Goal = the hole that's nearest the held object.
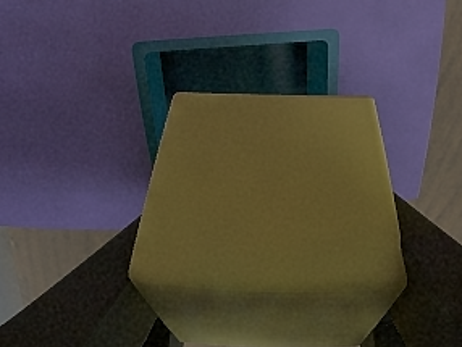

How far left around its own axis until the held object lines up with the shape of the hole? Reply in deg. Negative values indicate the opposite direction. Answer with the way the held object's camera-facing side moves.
1
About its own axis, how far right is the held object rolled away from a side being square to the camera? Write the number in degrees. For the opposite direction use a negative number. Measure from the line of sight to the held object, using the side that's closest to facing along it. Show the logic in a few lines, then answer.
Across its leading end, its midline runs from (186, 152) to (360, 155)
Square to the camera, that would run from (186, 151) to (359, 156)
So it's rolled about 1° left
Answer: -1
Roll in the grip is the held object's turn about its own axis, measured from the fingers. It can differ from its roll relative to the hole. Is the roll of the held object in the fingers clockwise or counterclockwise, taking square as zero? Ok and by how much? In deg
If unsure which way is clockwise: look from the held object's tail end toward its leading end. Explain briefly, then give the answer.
Across its leading end, its midline runs from (186, 152) to (360, 155)
Square in the fingers, that would run from (186, 152) to (360, 155)
So it's rolled about 0°
Answer: 0°
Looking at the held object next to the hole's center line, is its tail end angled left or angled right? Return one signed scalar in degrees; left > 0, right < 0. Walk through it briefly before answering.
Leading end at (273, 155)
20 mm back along its center line: (269, 283)
If it were straight, that would be at (298, 254)
The difference has a component of 34.3 px left
At about 8.87 px/mm, that's 34.3 / 8.87 = 3.9 mm
Its tail end leans asin(3.9 / 20) = 11° that way, so its leading end points right
Answer: 11
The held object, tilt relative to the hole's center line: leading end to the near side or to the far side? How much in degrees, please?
17° to the near side
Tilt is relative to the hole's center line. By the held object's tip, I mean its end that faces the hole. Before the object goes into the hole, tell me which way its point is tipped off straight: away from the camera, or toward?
Toward
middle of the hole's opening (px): (241, 128)
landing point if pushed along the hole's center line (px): (266, 127)
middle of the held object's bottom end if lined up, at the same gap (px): (245, 156)
